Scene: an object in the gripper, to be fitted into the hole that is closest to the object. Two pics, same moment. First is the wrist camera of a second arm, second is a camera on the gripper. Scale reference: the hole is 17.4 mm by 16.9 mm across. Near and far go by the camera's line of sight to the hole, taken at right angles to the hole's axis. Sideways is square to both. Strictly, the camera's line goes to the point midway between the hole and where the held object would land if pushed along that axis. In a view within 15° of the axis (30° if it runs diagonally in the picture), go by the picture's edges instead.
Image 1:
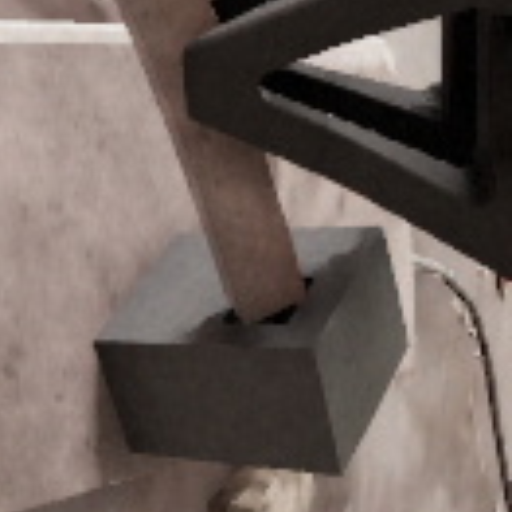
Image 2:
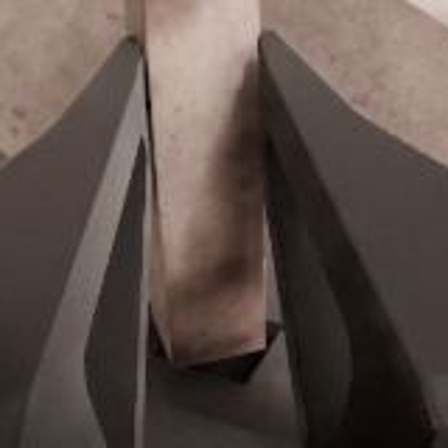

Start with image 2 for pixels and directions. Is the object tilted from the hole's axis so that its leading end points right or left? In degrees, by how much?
right, 1 degree

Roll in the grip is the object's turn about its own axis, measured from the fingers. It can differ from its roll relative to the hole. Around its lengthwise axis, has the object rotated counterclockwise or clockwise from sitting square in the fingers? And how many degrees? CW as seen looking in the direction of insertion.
counterclockwise, 15 degrees

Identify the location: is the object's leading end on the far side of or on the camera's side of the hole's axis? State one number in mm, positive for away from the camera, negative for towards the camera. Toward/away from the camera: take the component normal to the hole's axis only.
0.2

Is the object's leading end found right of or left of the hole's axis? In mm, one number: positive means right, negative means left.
-2.1

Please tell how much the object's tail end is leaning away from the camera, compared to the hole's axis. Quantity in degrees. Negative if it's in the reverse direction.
0
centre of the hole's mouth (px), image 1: (268,299)
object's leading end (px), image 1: (266,296)
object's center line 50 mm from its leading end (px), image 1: (192,78)
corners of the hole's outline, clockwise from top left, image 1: (251,276), (316,275), (287,324), (220,322)
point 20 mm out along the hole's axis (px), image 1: (243,215)
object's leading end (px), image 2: (207,332)
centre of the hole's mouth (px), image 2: (219,340)
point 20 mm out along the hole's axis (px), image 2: (218,257)
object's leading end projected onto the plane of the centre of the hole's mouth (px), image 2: (207,340)
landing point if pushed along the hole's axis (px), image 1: (268,304)

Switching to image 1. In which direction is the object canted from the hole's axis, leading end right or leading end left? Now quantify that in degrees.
right, 1 degree

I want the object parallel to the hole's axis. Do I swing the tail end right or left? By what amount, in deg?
right, 1 degree
